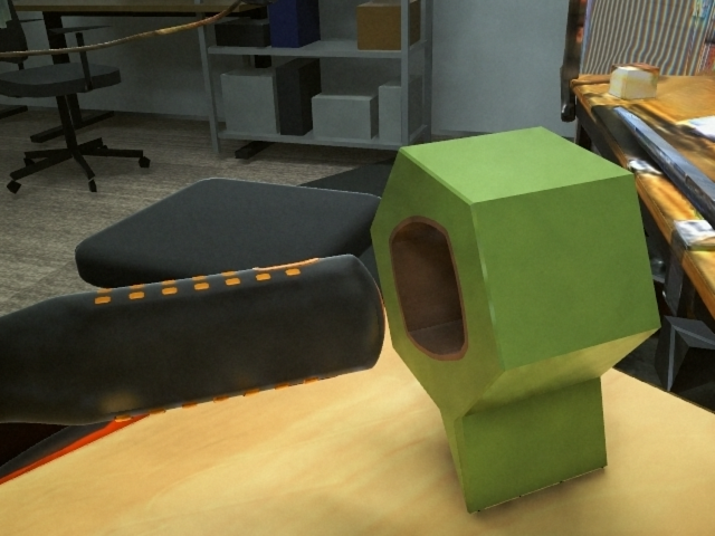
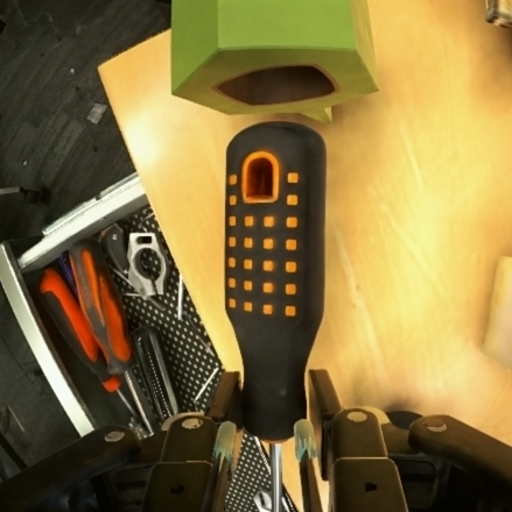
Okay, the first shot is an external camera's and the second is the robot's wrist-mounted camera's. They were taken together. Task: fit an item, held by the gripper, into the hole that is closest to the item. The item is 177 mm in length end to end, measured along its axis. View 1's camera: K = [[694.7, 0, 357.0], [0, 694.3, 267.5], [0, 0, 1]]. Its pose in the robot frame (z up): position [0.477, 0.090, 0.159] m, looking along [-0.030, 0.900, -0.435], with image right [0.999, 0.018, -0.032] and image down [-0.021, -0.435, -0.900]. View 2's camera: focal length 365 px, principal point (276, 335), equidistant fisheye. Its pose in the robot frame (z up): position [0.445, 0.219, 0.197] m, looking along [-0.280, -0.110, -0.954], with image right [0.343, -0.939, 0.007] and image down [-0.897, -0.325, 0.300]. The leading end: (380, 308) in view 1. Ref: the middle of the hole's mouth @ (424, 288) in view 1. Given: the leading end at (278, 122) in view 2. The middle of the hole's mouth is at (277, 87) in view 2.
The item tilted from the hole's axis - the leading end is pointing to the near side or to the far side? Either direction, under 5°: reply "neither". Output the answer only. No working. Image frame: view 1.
neither
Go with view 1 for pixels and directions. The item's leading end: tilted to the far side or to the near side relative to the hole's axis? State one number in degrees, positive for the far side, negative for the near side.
-2.5
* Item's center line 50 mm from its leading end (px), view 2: (277, 276)
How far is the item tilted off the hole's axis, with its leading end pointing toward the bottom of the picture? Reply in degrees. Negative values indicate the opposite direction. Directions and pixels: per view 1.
2.7
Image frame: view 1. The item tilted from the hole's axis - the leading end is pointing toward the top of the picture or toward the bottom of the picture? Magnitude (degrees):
Down, 2.7°
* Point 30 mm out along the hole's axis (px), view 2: (283, 177)
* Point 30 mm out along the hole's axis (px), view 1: (301, 316)
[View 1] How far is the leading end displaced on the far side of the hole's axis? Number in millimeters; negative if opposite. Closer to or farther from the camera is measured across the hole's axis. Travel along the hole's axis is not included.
2
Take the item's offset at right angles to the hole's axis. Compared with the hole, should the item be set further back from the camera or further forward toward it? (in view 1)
Further forward
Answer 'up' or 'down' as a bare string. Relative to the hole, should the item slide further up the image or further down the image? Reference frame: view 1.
up
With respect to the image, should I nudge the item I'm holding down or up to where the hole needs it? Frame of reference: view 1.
up
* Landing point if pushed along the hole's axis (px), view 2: (276, 90)
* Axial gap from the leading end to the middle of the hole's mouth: 11 mm
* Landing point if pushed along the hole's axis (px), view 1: (424, 298)
